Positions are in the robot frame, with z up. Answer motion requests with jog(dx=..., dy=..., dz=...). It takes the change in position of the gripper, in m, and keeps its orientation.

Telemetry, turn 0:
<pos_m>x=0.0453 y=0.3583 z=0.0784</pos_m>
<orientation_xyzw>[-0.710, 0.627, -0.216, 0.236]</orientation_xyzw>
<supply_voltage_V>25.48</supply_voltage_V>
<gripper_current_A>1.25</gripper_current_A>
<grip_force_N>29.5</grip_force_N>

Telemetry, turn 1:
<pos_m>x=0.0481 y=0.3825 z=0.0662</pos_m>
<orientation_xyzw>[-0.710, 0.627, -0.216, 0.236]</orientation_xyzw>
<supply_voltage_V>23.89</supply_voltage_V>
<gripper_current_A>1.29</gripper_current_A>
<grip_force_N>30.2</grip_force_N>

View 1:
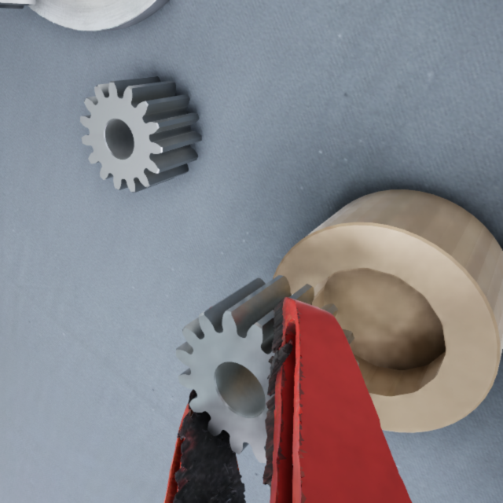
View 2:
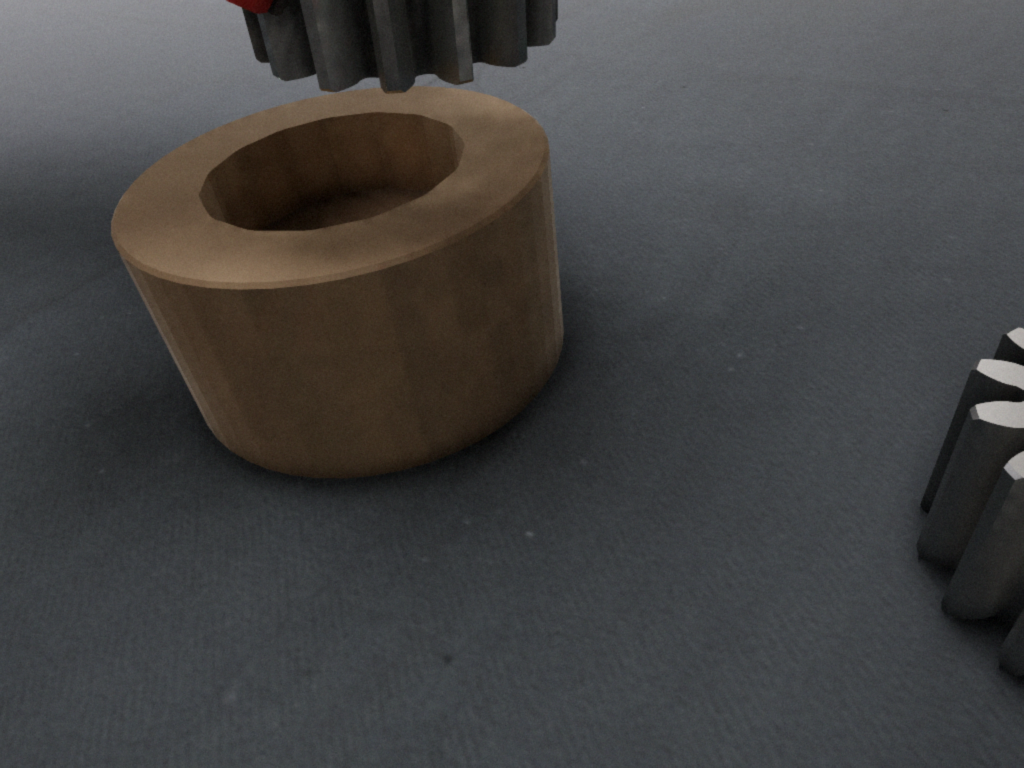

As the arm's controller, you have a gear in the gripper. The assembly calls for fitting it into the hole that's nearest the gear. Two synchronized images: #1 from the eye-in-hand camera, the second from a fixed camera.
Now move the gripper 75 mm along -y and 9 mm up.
jog(dx=0.0000, dy=-0.0750, dz=0.0090)

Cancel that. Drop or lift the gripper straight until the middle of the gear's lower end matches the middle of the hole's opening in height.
jog(dx=0.0000, dy=0.0000, dz=-0.0197)
